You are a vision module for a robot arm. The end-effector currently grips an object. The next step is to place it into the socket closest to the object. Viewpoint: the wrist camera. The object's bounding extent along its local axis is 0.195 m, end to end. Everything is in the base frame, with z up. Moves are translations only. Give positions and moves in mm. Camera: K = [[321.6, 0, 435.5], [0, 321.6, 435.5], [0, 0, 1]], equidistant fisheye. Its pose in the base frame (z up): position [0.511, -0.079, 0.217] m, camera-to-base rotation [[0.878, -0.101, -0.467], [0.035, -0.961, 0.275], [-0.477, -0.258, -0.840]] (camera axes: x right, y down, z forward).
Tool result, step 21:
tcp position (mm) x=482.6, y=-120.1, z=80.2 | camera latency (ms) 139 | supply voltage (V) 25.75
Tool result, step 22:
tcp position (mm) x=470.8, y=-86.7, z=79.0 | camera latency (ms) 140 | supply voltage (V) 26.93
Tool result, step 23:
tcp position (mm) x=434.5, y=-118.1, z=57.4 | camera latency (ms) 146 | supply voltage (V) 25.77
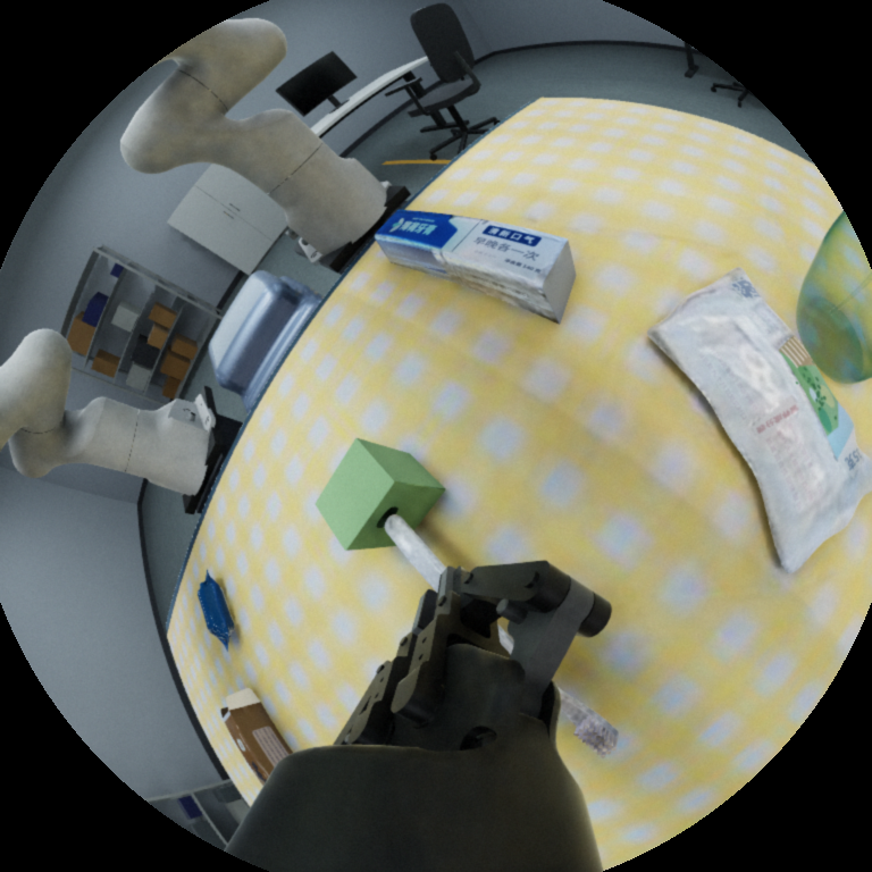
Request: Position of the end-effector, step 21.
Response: x=482.6, y=-120.1, z=80.2
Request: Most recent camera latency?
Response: 146 ms
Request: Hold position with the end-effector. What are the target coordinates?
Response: x=434.5, y=-118.1, z=57.4
